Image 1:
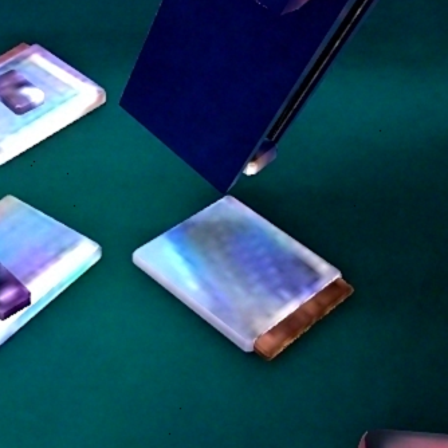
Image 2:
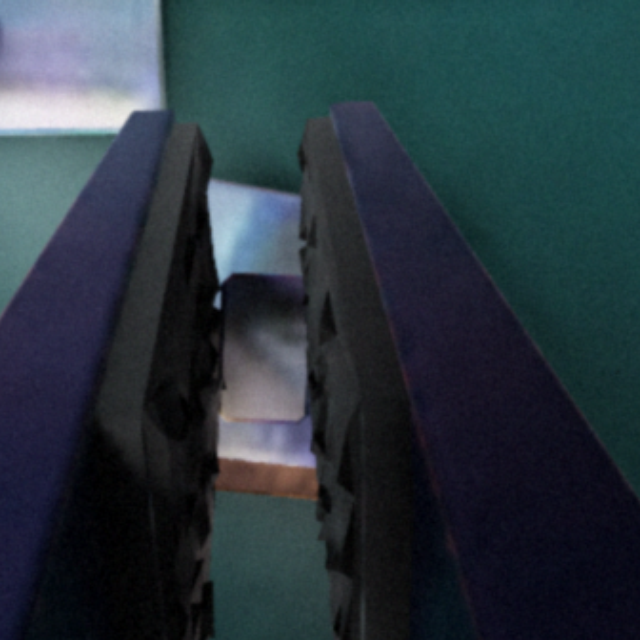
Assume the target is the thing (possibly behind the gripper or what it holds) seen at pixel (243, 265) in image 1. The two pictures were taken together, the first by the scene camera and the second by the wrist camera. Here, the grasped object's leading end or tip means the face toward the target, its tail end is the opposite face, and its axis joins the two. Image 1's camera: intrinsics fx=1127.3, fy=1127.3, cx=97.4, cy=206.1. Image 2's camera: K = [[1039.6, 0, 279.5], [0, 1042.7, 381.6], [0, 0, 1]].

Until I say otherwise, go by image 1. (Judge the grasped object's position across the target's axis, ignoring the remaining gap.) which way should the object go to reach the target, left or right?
right
